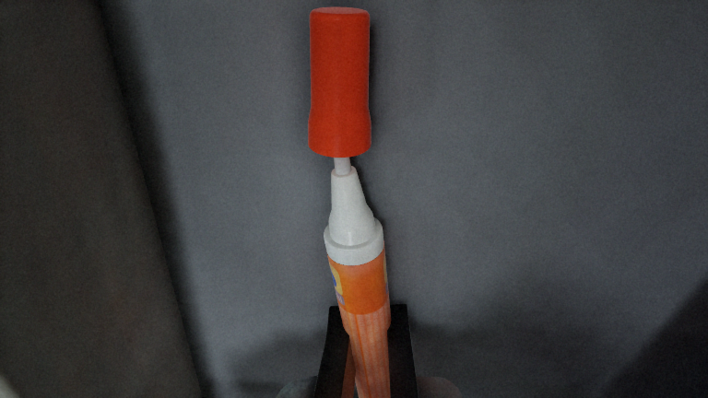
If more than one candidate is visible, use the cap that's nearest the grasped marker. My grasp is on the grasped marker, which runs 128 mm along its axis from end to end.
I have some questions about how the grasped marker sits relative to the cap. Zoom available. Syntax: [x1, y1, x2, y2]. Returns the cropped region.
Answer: [280, 100, 420, 240]
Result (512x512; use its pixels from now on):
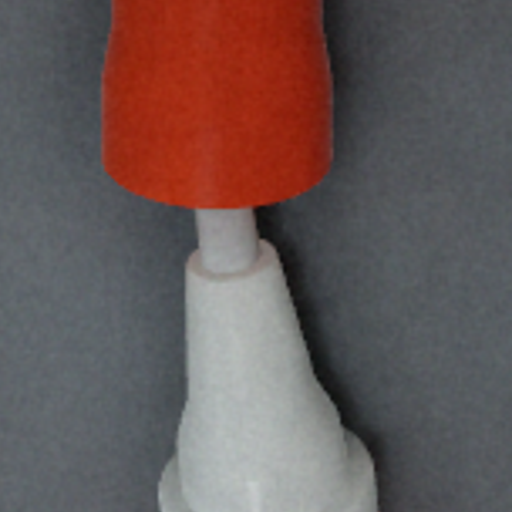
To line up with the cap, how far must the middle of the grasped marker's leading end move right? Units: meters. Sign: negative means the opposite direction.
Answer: -0.0002
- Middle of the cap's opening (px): (217, 156)
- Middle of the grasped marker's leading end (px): (220, 189)
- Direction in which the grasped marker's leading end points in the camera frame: [-0.12, -0.83, -0.55]
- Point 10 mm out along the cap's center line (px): (217, 292)
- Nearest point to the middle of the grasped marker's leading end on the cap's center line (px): (217, 187)
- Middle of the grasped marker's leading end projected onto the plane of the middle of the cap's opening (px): (220, 158)
